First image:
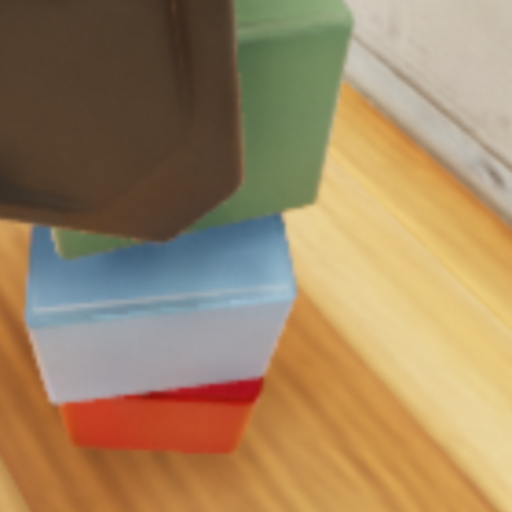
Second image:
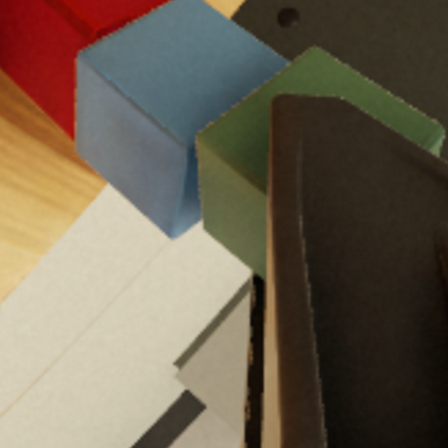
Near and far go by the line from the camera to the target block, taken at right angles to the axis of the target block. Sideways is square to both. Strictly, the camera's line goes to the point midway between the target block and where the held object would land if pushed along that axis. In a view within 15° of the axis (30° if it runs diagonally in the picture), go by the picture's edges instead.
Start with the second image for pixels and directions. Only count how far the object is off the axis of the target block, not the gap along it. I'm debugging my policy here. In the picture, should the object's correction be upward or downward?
Downward
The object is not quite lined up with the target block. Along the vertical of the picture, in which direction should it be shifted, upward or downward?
Downward
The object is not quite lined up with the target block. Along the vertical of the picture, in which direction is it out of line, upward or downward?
Upward
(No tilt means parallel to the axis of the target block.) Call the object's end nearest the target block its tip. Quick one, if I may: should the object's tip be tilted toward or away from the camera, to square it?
Toward
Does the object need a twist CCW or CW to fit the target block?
It needs a 7° twist CW.
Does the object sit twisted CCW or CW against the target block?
It sits twisted 7° CCW.
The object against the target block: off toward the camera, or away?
toward the camera
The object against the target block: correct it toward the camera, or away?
away
